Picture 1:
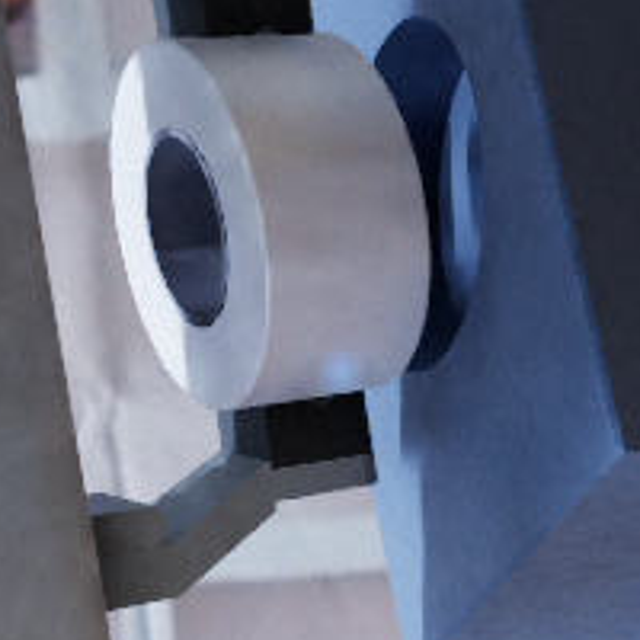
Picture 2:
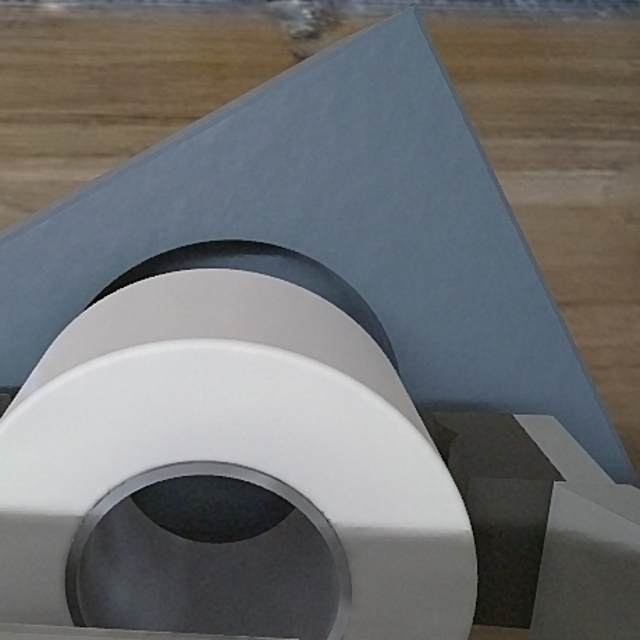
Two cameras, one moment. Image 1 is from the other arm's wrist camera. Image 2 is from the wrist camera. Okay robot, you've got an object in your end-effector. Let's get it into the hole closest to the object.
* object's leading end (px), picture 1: (346, 213)
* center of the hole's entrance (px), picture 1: (413, 196)
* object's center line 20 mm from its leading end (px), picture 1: (217, 225)
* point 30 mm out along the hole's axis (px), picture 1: (214, 182)
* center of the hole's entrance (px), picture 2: (227, 418)
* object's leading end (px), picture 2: (214, 457)
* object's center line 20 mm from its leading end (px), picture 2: (208, 558)
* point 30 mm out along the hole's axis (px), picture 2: (265, 529)
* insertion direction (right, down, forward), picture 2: [-0.10, -0.14, 0.98]
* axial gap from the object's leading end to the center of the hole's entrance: 10.8 mm
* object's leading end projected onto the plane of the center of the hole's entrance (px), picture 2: (206, 425)
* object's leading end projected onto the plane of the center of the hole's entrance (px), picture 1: (415, 217)
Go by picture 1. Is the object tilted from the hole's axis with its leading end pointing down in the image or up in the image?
up
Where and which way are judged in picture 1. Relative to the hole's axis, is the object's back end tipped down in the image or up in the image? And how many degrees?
down, 8.2°
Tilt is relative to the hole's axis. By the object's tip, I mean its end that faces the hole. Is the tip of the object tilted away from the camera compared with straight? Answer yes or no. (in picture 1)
yes
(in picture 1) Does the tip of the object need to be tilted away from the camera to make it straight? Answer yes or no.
no
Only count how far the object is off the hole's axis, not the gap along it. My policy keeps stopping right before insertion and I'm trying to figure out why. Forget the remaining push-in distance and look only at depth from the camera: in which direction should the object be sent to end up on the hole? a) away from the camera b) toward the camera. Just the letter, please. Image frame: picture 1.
a
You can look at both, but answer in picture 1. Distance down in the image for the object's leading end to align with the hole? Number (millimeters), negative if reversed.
-3.2
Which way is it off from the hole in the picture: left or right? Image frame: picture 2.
Left
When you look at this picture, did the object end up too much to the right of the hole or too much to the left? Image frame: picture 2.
left
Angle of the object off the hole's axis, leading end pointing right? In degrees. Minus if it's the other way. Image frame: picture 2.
9.6
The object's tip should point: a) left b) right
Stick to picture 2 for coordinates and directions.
a
